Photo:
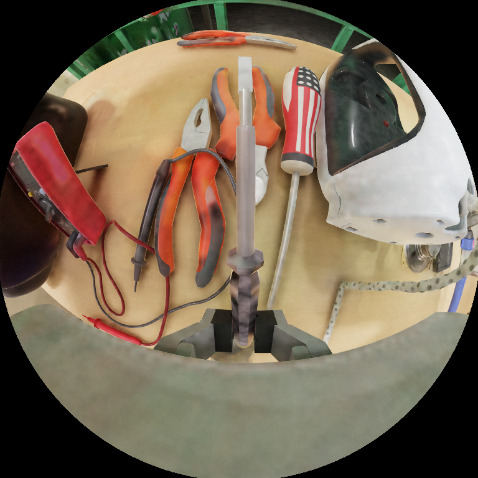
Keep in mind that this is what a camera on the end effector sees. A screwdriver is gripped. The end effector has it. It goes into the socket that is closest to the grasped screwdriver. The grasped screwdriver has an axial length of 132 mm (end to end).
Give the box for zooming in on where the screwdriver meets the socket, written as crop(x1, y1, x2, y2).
crop(200, 280, 300, 380)
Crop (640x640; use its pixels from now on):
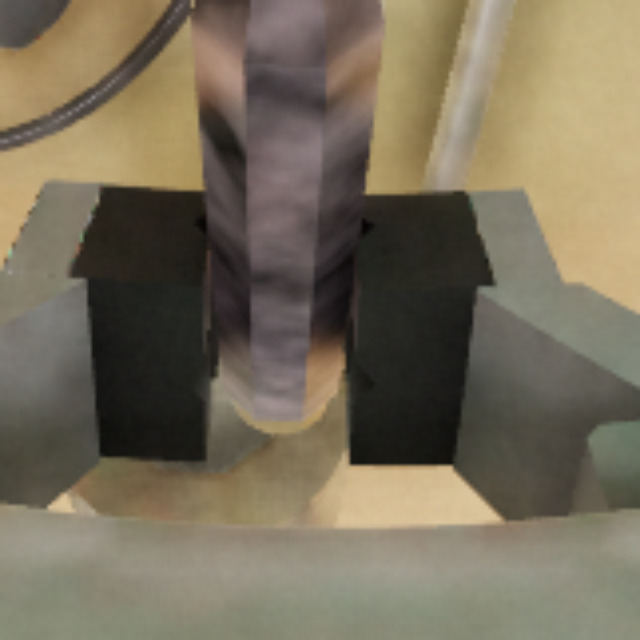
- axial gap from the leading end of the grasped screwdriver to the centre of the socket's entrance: 4.6 mm
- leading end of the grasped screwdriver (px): (280, 394)
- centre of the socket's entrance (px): (197, 405)
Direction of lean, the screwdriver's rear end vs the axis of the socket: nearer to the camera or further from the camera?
nearer
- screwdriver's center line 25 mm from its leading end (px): (283, 287)
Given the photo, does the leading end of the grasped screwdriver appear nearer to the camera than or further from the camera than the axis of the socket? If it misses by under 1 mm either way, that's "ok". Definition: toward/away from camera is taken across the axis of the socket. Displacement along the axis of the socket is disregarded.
nearer
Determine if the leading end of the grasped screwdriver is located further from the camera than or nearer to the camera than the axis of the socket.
nearer
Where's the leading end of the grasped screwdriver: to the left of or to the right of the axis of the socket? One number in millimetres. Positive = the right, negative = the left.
8.6
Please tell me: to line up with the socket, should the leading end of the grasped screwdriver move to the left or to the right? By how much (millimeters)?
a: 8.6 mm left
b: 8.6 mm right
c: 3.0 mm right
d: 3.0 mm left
a
